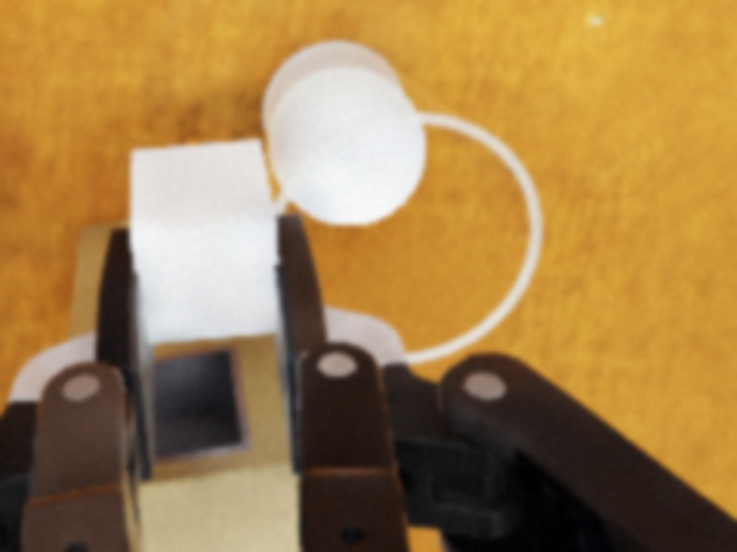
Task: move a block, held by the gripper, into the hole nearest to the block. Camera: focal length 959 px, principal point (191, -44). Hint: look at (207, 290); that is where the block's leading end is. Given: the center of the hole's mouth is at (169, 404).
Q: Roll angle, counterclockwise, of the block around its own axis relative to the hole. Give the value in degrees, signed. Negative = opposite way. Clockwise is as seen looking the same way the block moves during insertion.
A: -1
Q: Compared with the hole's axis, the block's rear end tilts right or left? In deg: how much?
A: right, 4°
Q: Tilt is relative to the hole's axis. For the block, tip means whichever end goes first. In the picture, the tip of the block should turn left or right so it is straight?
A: right
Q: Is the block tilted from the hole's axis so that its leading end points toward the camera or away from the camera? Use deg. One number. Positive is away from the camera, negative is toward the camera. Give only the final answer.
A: 9
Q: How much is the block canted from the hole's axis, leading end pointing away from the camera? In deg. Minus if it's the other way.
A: 9
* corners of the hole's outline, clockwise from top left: (105, 370), (229, 350), (242, 443), (100, 467)
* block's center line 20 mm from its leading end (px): (200, 203)
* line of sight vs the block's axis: 47°
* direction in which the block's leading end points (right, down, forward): [0.07, 0.91, 0.40]
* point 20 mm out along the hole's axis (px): (152, 316)
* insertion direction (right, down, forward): [0.15, 0.95, 0.26]
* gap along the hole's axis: 24 mm
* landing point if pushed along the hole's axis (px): (225, 396)
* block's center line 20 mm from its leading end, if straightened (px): (191, 194)
